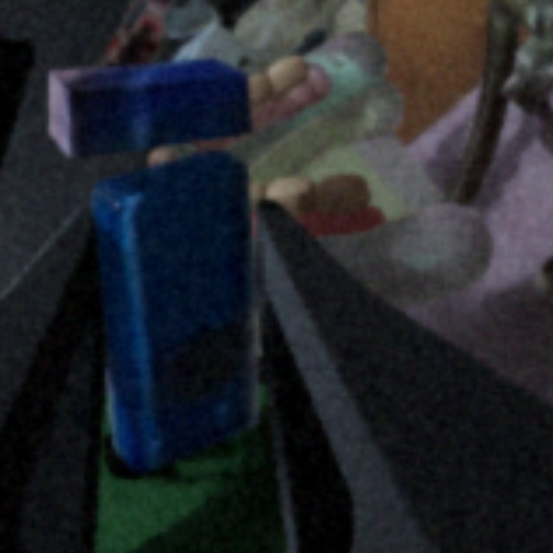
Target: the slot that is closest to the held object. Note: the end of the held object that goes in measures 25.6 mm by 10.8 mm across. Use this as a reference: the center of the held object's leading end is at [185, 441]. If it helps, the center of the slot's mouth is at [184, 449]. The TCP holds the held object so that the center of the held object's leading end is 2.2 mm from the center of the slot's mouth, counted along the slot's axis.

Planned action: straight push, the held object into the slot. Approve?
Not yet. Twist the held object 24 degrees clockwise, as seen from its tail end. Then slide it straight in.

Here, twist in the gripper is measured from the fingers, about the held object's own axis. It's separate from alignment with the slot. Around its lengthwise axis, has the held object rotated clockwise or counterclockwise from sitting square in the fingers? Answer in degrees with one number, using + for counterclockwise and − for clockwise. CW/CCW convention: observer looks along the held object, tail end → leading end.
31
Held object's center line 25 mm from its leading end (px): [190, 326]
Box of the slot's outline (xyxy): [104, 420, 265, 479]
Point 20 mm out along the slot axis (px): [189, 363]
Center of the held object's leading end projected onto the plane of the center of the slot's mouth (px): [185, 449]
